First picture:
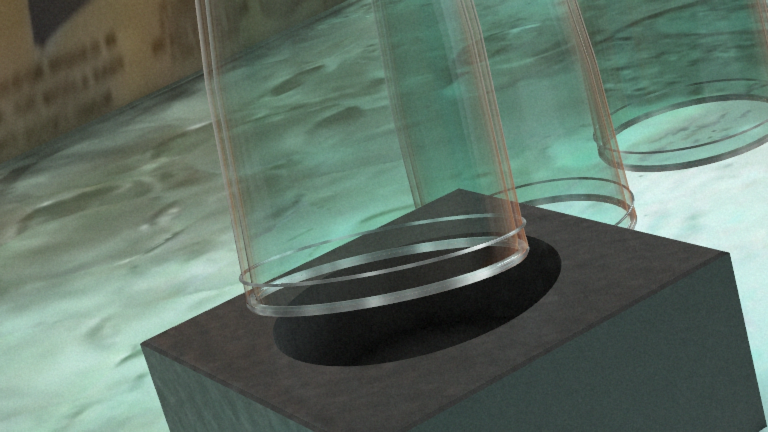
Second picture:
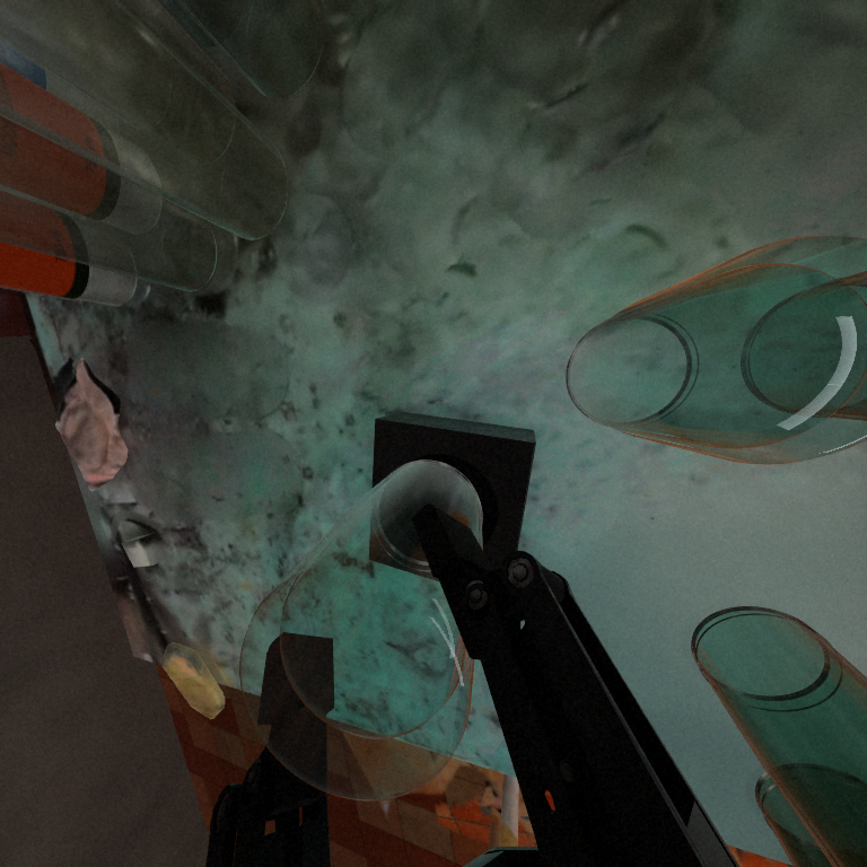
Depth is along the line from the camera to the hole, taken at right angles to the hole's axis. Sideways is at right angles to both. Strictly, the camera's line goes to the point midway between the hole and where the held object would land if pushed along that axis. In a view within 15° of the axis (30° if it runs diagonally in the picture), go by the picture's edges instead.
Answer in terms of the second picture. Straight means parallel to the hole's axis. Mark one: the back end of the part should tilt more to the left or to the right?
left
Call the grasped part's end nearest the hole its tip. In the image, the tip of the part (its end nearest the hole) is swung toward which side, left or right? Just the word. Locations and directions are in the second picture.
left
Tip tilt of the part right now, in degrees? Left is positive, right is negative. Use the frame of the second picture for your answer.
+5°
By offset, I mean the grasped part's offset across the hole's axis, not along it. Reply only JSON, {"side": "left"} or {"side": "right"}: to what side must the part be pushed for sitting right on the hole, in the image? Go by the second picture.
{"side": "right"}
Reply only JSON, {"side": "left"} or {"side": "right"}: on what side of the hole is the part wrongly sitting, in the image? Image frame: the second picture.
{"side": "left"}
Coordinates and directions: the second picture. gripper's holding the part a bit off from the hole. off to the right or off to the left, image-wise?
to the left
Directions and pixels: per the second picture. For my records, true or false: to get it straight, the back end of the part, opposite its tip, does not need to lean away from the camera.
False
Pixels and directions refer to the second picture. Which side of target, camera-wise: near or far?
Far.
